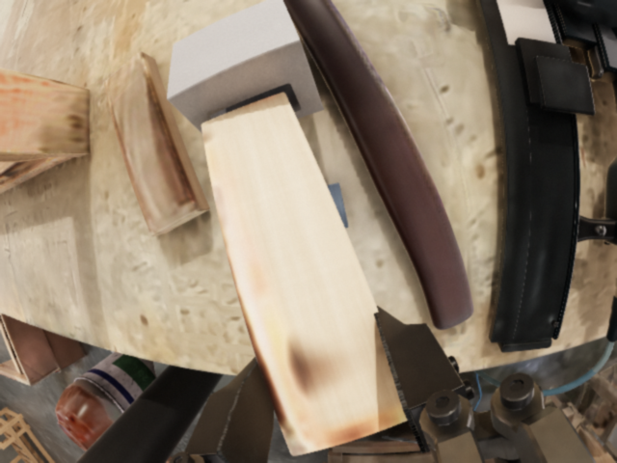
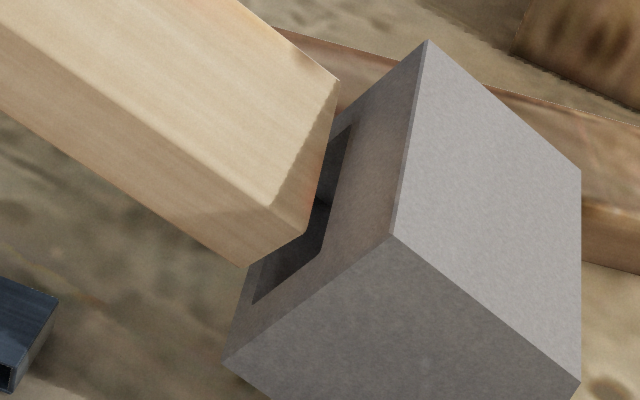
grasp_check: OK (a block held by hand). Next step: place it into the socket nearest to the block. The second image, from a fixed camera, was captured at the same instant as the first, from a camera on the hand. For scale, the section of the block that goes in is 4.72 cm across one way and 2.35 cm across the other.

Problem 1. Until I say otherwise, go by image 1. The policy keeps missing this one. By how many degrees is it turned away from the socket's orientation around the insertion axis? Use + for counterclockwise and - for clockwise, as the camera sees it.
-8°
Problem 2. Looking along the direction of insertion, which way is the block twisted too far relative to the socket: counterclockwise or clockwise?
clockwise
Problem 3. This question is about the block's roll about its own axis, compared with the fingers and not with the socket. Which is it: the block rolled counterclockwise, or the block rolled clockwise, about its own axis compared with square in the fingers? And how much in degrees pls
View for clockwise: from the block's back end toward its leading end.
Clockwise, 9°
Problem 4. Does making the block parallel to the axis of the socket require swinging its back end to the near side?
No
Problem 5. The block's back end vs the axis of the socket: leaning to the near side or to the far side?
Near side
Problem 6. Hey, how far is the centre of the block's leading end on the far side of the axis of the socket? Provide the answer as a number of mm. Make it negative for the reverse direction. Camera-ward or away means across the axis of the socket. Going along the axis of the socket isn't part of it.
-1.6
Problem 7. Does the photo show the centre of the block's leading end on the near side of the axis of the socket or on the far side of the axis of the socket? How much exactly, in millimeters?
Near side, 1.6 mm
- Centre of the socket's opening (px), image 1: x=256, y=111
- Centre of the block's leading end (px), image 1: x=247, y=120
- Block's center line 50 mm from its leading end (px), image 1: x=270, y=194
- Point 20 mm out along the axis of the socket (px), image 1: x=261, y=138
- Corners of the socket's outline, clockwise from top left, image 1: x=208, y=116, x=289, y=82, x=301, y=109, x=228, y=137
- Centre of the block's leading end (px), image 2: x=294, y=174
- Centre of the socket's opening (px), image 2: x=303, y=211
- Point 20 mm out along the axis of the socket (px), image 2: x=237, y=160
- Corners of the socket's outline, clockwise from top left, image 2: x=289, y=175, x=352, y=122, x=320, y=253, x=250, y=307
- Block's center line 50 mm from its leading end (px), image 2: x=120, y=49
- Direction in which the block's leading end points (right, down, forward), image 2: [0.74, 0.53, 0.42]
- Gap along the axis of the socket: 6.6 mm
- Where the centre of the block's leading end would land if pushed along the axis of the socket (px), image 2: x=315, y=191
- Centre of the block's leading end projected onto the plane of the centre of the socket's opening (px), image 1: x=246, y=111
